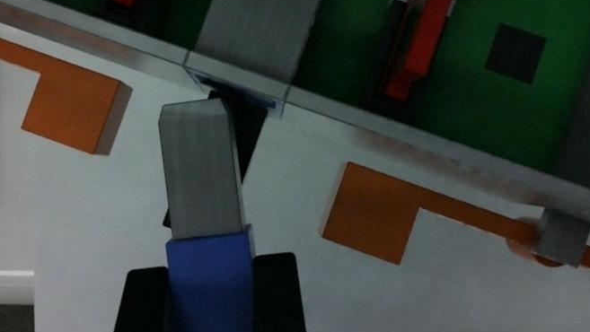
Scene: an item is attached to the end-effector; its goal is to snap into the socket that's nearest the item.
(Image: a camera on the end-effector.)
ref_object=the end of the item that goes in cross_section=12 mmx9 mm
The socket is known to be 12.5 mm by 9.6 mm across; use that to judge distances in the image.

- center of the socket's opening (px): (237, 92)
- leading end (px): (194, 102)
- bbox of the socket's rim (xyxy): [198, 75, 272, 107]
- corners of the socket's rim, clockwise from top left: (198, 75), (272, 101), (272, 107), (205, 83)
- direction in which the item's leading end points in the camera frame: [-0.12, -0.99, 0.01]
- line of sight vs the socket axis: 84°
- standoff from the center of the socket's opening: 4 mm
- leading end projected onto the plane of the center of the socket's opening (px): (202, 79)
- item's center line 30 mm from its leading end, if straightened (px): (134, 264)

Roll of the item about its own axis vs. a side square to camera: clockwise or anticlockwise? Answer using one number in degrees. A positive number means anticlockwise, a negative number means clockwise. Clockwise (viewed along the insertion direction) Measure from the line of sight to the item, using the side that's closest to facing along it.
8

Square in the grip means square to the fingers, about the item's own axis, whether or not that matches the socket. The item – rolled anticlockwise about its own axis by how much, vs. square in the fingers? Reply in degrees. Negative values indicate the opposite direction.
0

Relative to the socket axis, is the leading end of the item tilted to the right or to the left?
left

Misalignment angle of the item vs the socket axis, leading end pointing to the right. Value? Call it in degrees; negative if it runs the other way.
-27
